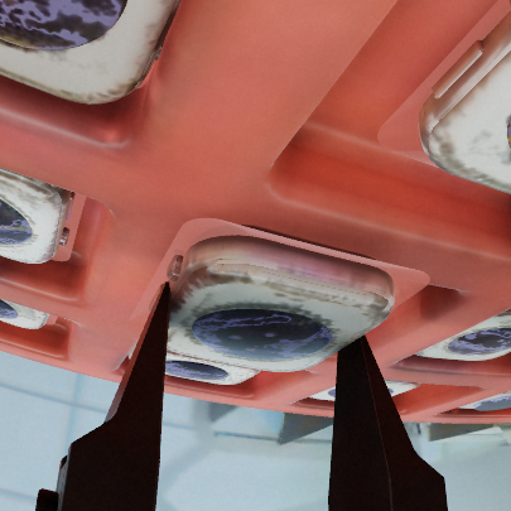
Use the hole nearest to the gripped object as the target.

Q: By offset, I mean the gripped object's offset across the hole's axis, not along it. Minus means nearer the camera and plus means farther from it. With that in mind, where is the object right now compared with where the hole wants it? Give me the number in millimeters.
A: -21.0 mm

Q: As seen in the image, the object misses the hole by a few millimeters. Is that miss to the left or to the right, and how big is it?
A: To the left, 7.0 mm

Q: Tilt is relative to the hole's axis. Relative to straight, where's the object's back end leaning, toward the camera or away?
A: It's leaning toward the camera.

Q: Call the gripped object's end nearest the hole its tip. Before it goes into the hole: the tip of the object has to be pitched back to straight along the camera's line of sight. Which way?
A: Toward the lens

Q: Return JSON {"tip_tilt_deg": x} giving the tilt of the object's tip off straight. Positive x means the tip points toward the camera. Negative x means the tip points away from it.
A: {"tip_tilt_deg": -4}
